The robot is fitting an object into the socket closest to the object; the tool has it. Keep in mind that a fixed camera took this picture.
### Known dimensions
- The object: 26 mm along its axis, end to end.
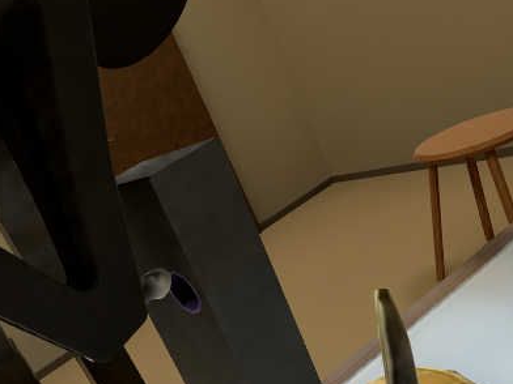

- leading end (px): (164, 274)
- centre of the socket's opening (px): (183, 292)
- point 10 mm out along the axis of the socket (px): (151, 316)
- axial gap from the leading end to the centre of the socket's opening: 2.7 mm
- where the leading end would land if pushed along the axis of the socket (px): (173, 268)
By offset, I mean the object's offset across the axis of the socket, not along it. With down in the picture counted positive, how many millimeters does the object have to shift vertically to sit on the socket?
6.0 mm
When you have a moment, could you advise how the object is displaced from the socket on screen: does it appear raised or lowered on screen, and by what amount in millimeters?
Raised, 6.0 mm
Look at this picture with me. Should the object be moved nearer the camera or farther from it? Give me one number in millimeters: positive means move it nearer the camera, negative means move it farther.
-3.5 mm
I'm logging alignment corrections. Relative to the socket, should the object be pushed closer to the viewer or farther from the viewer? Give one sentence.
It should be pushed farther from the viewer.
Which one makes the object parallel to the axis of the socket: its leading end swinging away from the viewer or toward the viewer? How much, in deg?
toward, 7°
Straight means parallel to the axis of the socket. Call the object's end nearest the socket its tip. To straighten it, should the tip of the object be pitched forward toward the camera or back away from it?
The tip should be pitched forward toward the camera.
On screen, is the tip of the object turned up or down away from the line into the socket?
up
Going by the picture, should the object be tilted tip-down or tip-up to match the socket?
tip-down
